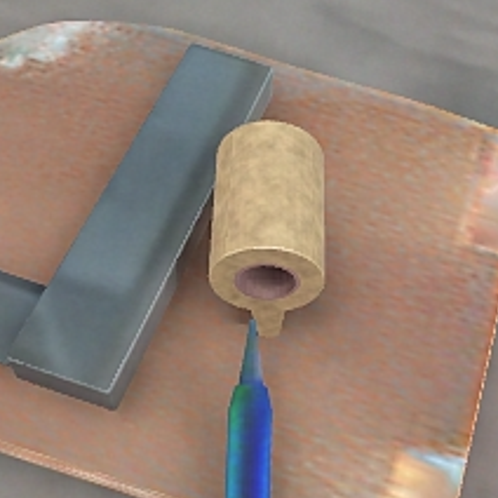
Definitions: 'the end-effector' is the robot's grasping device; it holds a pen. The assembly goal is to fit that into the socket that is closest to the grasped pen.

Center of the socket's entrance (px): (266, 282)
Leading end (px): (252, 320)
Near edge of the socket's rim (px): (267, 265)
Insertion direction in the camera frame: [0.00, -0.90, 0.43]
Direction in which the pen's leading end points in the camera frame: [0.01, -0.97, 0.23]
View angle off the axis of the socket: 56.7 deg
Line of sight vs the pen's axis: 71.9 deg
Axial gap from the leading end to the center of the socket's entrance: 10 mm
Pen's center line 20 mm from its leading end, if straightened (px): (250, 388)
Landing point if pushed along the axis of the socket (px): (254, 288)
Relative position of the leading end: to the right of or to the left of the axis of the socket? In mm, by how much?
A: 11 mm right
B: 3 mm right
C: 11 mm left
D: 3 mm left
D
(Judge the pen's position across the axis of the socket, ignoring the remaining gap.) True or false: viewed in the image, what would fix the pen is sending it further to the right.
True
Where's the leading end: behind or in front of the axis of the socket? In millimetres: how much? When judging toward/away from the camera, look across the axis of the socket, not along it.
3 mm behind
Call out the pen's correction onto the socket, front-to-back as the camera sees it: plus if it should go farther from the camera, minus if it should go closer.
-3 mm
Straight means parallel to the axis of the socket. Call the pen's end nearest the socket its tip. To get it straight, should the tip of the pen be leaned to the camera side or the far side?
Lean it 12.3° to the far side.
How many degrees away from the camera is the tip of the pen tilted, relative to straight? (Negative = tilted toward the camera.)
-12.3°
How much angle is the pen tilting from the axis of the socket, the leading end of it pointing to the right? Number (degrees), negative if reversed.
-0.3
